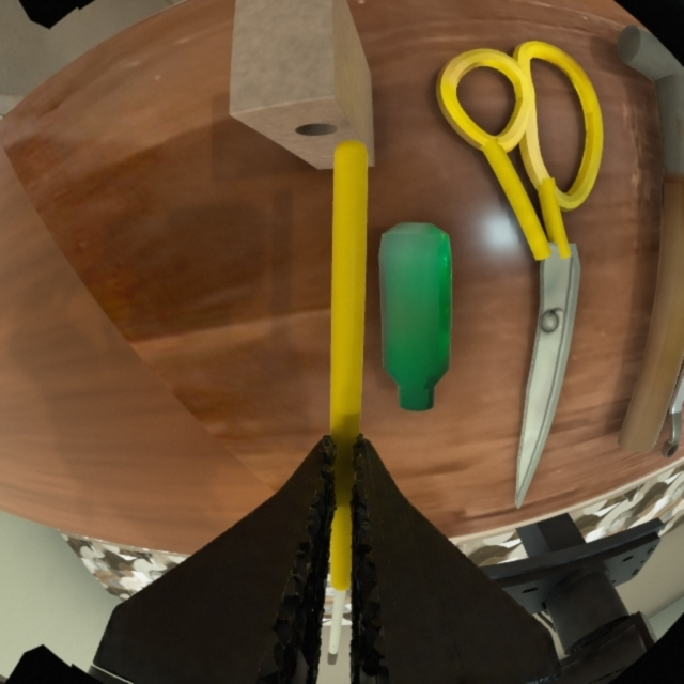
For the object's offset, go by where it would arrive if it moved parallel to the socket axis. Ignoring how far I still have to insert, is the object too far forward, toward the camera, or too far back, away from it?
It's too far forward.
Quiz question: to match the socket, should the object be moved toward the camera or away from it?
Away from it
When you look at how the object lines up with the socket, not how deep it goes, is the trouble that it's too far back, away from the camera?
No
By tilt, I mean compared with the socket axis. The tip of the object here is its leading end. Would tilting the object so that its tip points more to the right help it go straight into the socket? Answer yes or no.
no
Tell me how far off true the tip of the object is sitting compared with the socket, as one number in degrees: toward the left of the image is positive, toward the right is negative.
-3°
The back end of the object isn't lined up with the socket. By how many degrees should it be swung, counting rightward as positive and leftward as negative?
+3°
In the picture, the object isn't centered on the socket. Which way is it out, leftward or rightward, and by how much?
Rightward, 8.6 mm
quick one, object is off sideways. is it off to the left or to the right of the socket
to the right
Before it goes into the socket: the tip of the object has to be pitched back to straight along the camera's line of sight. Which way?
Toward the lens
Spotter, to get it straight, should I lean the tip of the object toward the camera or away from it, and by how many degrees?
Toward the camera, 4°
